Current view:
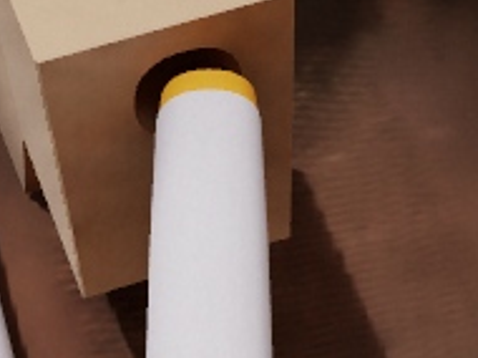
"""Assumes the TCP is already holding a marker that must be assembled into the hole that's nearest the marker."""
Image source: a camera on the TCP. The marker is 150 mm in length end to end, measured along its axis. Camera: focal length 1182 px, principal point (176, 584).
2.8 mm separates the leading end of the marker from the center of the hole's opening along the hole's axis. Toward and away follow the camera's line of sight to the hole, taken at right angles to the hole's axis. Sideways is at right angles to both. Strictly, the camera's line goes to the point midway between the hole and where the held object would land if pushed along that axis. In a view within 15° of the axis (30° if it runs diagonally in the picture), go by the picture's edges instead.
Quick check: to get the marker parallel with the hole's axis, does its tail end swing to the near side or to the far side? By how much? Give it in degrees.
far side, 8 degrees

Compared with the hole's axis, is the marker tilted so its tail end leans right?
no

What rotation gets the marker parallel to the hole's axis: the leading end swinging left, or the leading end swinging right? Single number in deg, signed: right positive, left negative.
-17
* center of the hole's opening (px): (188, 93)
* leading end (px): (208, 102)
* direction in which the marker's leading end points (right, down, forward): [0.01, -0.87, 0.49]
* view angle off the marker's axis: 38 degrees
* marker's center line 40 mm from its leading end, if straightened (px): (304, 296)
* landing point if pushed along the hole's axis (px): (202, 90)
